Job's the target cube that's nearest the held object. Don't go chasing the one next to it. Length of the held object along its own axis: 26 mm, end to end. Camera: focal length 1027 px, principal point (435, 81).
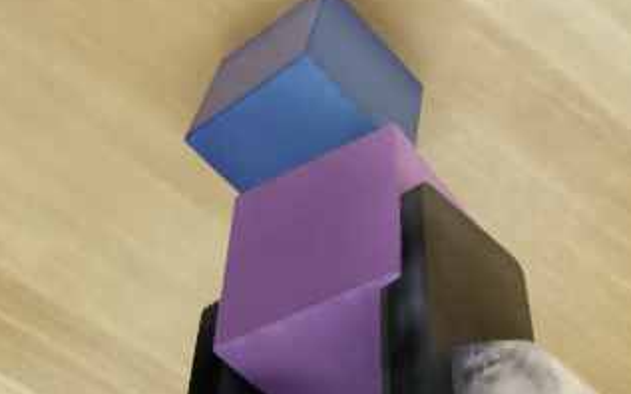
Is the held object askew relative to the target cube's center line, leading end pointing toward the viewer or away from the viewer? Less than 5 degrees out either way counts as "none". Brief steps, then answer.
Leading end at (363, 215)
20 mm back along its center line: (362, 333)
If it were straight, that would be at (345, 316)
The difference has a component of 14.5 px away from the viewer
At about 6.03 px/mm, that's 14.5 / 6.03 = 2.4 mm
Its tail end leans asin(2.4 / 20) = 7° that way, so its leading end points toward the viewer
Final answer: toward
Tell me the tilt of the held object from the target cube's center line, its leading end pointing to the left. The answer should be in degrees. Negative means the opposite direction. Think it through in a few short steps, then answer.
Leading end at (363, 215)
20 mm back along its center line: (362, 333)
If it were straight, that would be at (345, 316)
The difference has a component of 21.1 px to the right
At about 8.13 px/mm, that's 21.1 / 8.13 = 2.6 mm
Its tail end leans asin(2.6 / 20) = 7° that way, so its leading end points to the left
Final answer: 7
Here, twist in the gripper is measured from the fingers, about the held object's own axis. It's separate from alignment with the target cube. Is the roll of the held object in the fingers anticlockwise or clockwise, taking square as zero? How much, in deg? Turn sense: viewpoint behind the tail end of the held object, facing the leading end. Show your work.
Across its leading end, its midline runs from (287, 249) to (443, 179)
Square in the fingers, that would run from (295, 255) to (436, 172)
So it's rolled about 8° clockwise
Final answer: 8 degrees clockwise
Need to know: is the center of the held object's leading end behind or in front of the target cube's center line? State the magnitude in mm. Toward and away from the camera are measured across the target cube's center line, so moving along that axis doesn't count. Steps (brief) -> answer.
Leading end at (363, 215), target cube at (298, 155)
Gap along the axis ≈ 15.6 mm
Pushed straight on, it lands at (374, 152)
Its miss has a component of 20.5 px toward the viewer
Scale that way ≈ 5.37 px/mm
Offset = 20.5 / 5.37 = 3.8 mm
Final answer: 3.8 mm in front
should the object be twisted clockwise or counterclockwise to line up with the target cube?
counterclockwise
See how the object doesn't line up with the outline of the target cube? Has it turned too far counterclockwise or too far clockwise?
clockwise
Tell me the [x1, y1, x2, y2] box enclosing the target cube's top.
[179, 52, 417, 247]
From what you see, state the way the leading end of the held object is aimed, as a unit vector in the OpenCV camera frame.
[-0.05, -0.63, 0.78]
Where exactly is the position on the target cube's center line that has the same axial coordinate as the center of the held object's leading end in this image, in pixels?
(280, 219)
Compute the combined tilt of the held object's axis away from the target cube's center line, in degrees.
10
